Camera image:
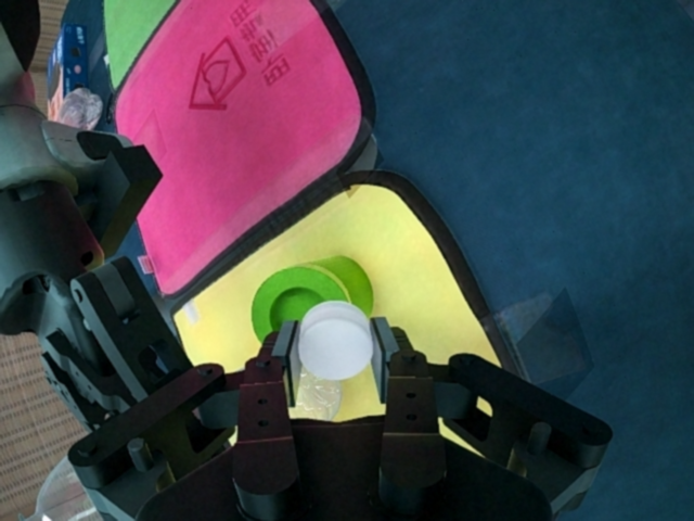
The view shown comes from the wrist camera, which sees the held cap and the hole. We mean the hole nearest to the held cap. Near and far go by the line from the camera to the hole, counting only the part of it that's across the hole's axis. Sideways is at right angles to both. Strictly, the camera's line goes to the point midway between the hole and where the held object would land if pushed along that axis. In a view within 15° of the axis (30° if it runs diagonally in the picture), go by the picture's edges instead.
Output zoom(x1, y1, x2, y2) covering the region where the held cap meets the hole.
zoom(210, 210, 470, 470)
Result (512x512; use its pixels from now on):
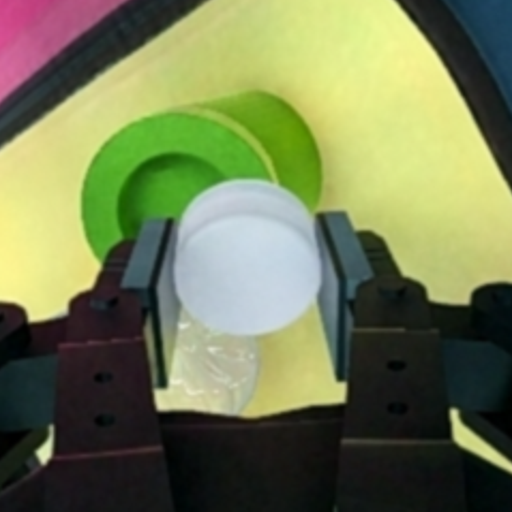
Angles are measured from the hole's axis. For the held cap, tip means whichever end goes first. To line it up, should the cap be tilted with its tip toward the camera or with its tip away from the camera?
Tilt it 12° with its tip away from the camera.
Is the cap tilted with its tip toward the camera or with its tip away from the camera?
It's tilted 12° with its tip toward the camera.
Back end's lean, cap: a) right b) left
a
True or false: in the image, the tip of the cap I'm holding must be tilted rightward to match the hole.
True
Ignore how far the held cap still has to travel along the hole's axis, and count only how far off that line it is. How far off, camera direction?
8.5 mm too close to the camera.
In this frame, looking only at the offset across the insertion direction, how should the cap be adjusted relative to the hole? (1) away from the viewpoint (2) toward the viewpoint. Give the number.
1
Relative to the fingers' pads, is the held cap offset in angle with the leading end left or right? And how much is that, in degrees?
0 degrees
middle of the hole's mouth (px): (177, 213)
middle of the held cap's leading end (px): (246, 239)
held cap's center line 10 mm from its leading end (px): (247, 263)
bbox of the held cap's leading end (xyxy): [177, 178, 314, 294]
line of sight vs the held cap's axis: 31 degrees
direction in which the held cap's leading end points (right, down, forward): [-0.05, -0.34, 0.94]
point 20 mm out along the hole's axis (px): (164, 233)
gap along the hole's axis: 25.3 mm
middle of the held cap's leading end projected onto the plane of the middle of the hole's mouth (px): (252, 213)
